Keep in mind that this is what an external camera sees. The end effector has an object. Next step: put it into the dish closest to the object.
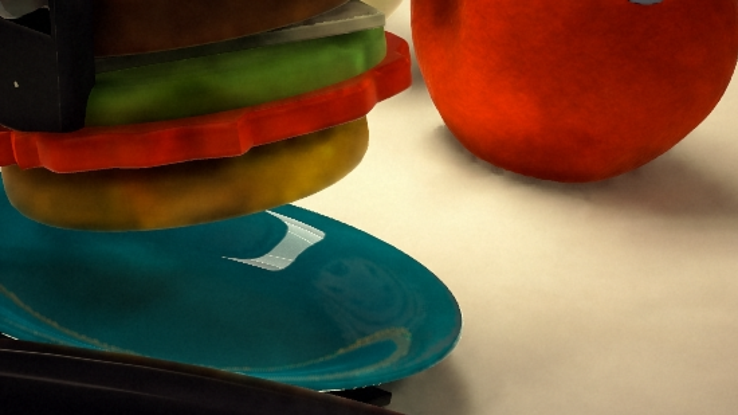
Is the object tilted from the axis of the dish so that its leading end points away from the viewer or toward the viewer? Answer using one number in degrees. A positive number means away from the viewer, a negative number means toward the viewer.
-1.4

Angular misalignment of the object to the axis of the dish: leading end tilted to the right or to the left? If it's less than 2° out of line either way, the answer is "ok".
right
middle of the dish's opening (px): (183, 266)
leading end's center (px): (191, 183)
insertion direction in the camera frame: [-0.20, 0.93, 0.30]
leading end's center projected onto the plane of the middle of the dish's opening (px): (176, 266)
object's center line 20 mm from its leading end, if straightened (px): (211, 70)
